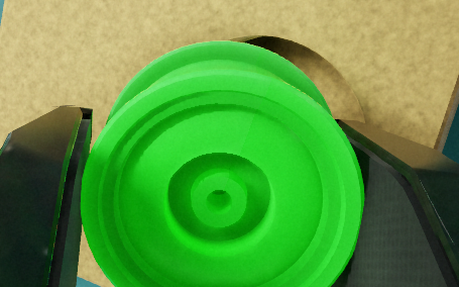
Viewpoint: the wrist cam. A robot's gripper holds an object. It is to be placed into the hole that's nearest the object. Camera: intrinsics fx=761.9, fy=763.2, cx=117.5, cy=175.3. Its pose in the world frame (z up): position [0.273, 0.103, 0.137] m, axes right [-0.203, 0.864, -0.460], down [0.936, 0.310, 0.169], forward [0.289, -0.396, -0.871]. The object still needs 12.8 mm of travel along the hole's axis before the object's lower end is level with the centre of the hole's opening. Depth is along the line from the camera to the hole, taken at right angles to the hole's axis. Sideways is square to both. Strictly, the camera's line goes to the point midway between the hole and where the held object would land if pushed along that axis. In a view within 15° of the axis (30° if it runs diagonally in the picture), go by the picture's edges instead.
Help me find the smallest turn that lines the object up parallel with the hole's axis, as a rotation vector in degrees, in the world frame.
[22, -4, 0]

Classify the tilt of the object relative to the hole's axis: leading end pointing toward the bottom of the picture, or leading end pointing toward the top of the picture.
Up

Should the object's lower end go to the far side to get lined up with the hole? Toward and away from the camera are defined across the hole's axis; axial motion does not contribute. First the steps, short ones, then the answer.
Leading end at [217, 157], hole at [255, 146]
Gap along the axis ≈ 12.8 mm
Pushed straight in, it lands at [245, 145]
Its miss has a component of 8.4 px to the far side
Scale that way ≈ 6.01 px/mm
Offset = 8.4 / 6.01 = 1.4 mm
Final answer: No

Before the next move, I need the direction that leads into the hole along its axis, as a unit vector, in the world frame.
[0.00, 0.00, -1.00]

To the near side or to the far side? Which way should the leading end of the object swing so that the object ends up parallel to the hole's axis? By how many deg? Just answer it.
15° to the near side

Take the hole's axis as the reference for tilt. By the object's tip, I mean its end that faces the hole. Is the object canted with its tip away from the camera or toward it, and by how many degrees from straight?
Tip away from the camera, 15°

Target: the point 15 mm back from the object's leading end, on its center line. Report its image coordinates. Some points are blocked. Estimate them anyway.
[218, 193]

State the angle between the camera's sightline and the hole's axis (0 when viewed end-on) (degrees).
19

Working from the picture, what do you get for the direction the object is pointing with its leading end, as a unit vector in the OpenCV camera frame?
[0.12, -0.33, 0.94]

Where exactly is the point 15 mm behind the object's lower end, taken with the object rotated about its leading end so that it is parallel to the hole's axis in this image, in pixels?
[177, 174]

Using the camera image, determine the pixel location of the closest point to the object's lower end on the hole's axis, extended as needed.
[228, 158]

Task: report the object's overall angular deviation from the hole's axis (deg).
22
